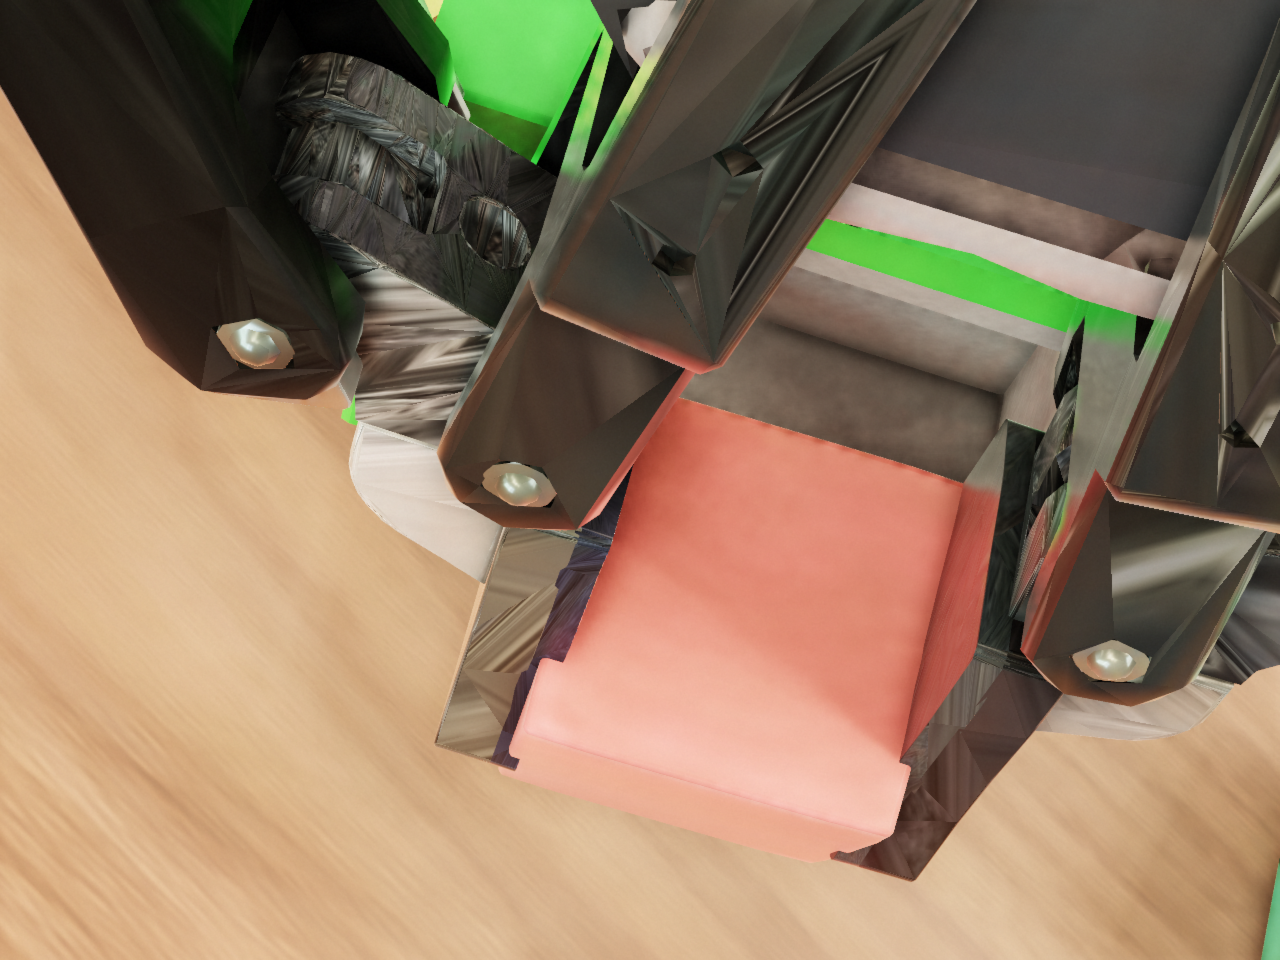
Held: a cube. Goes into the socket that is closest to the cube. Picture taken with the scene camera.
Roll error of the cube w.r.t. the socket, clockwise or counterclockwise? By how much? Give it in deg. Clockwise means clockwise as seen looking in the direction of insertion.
Counterclockwise, 2°

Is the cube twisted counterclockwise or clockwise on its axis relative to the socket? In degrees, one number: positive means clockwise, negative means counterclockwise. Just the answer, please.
-2

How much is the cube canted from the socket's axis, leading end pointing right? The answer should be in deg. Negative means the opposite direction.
2

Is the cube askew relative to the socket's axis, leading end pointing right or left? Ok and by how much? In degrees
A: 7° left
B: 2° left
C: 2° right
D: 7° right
C

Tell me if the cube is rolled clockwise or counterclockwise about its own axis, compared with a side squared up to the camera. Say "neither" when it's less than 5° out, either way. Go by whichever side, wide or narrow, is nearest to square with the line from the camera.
Clockwise

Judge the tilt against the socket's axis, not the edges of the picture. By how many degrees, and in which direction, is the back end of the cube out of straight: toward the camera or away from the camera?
16°, away from the camera

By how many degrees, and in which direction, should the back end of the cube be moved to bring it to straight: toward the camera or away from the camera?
16°, toward the camera

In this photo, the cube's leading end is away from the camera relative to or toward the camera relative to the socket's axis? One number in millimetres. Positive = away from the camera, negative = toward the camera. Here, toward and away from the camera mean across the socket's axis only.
5.9

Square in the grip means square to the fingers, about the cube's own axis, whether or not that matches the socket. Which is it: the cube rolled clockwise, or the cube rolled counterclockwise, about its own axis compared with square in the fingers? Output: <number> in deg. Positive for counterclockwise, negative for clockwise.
1

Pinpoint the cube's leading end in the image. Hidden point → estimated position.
[767, 476]

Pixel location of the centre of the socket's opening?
[871, 413]

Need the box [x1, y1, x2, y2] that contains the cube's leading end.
[583, 378, 980, 560]

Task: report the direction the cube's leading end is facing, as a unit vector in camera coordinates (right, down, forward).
[0.26, -0.93, 0.25]

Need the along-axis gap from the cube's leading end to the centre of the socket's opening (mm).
4.4 mm

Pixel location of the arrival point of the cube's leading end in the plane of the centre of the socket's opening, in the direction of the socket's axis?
[777, 433]

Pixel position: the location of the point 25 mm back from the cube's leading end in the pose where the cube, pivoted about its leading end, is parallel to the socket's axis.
[707, 740]

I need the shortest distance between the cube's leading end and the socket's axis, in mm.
9.4 mm
